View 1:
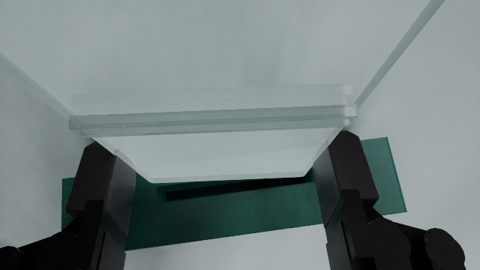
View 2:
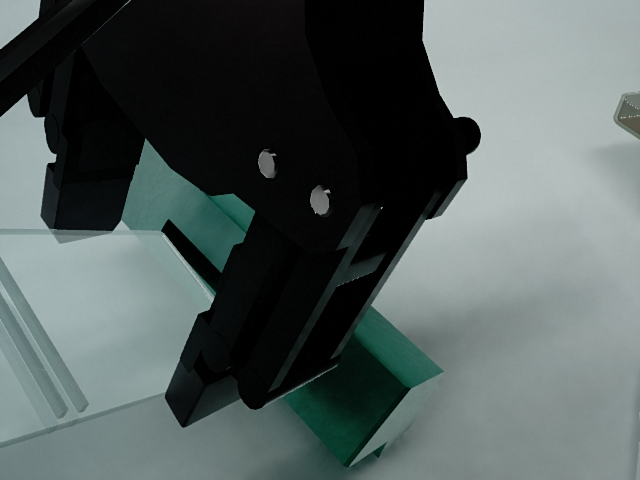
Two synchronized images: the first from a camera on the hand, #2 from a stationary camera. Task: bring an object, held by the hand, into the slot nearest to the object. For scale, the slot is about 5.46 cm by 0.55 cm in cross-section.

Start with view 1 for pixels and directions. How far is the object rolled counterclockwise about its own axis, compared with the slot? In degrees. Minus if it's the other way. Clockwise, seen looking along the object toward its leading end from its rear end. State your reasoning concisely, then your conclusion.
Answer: Across its leading end, its midline runs from [150, 180] to [303, 174]
Matched to the slot, that would run from [150, 187] to [302, 167]
So it's rolled about 5° clockwise
Answer: -5

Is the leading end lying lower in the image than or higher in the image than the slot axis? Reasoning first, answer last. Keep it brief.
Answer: Leading end at [227, 177], slot at [236, 184]
Gap along the axis ≈ 4.6 mm
Pushed straight in, it lands at [227, 179]
Its miss has a component of 4.4 px up in the image
Scale that way ≈ 2.89 px/mm
Offset = 4.4 / 2.89 = 1.5 mm
Answer: Higher

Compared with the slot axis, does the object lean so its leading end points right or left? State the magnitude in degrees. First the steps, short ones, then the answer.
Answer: Leading end at [227, 177]
50 mm back along its center line: [216, 121]
If it were straight, that would be at [219, 136]
The difference has a component of 3.1 px left
At about 5.26 px/mm, that's 3.1 / 5.26 = 0.6 mm
Its rear end leans asin(0.6 / 50) = 1° that way, so its leading end points right
Answer: 1° right

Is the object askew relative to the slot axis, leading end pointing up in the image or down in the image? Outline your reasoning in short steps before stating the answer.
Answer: Leading end at [227, 177]
50 mm back along its center line: [216, 121]
If it were straight, that would be at [219, 136]
The difference has a component of 15.1 px up in the image
At about 5.02 px/mm, that's 15.1 / 5.02 = 3.0 mm
Its rear end leans asin(3.0 / 50) = 3° that way, so its leading end points down in the image
Answer: Down
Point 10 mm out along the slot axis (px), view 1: [236, 179]
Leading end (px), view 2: [209, 294]
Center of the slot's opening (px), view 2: [218, 282]
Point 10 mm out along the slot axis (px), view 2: [193, 283]
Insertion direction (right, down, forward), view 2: [0.50, 0.05, 0.87]
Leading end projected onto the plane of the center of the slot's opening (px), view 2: [220, 293]

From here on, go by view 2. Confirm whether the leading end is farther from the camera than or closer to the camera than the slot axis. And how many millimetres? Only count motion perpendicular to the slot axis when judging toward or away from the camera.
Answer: 0.8 mm closer

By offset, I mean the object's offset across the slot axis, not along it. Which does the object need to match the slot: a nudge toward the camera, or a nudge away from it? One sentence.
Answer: It needs a nudge away from the camera.

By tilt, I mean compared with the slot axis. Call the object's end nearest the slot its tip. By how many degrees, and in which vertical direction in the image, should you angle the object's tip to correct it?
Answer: 3° down

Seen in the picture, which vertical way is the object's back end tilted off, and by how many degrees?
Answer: Down, 3°
